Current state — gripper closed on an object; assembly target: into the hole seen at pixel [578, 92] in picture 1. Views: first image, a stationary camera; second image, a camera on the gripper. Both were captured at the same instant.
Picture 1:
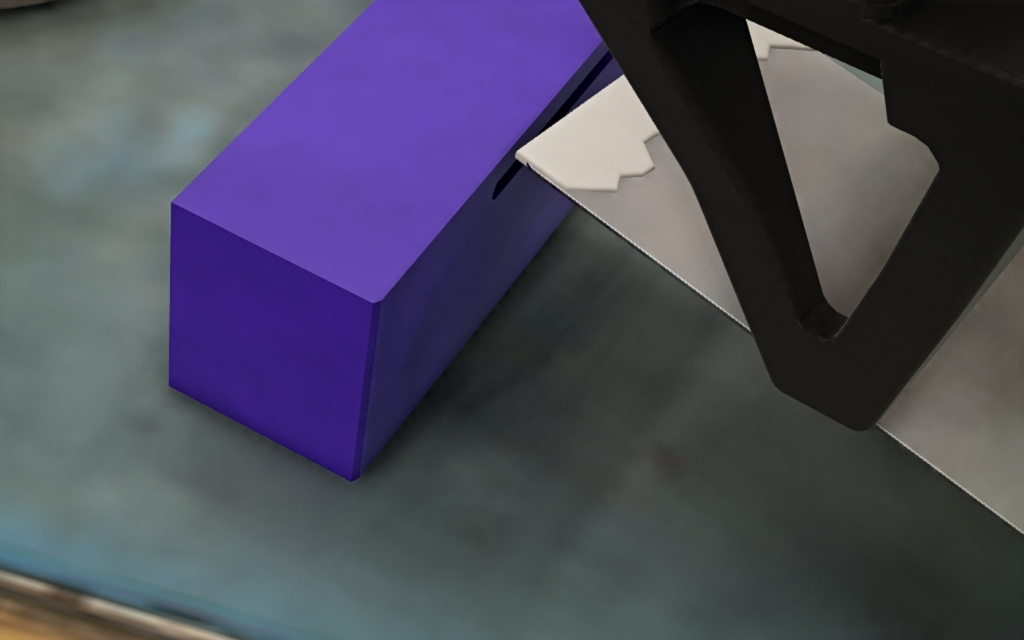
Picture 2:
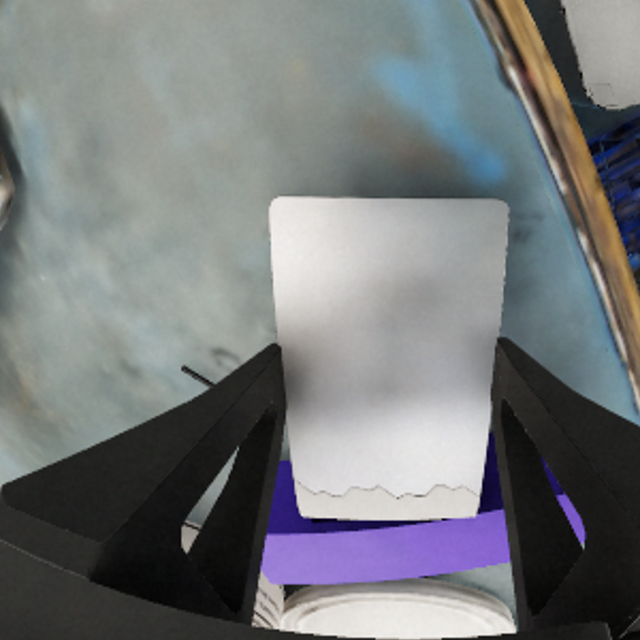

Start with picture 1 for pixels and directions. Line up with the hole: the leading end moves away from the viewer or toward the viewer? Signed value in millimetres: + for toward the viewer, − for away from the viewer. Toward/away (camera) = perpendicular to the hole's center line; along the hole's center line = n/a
-5.5

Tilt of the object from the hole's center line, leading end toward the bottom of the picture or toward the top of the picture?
up

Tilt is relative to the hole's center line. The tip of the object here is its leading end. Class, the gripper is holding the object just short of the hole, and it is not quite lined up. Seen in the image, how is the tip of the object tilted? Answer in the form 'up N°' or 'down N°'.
up 10°

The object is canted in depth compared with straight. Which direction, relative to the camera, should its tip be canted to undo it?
Toward the camera

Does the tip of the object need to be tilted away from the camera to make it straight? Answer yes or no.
no

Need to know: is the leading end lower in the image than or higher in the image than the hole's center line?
higher

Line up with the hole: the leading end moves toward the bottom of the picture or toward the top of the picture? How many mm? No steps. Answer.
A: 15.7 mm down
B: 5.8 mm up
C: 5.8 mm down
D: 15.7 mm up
C

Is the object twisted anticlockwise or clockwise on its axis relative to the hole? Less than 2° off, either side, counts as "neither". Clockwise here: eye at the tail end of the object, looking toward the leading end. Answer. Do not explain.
neither
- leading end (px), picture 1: (629, 72)
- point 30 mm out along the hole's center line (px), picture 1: (763, 177)
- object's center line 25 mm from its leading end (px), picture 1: (767, 169)
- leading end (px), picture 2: (388, 518)
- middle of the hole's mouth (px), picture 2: (392, 512)
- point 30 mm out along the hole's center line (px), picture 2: (369, 447)
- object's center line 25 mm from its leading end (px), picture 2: (388, 457)
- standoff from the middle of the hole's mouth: 7.1 mm
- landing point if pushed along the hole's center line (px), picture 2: (393, 531)
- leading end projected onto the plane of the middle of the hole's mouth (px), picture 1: (586, 52)
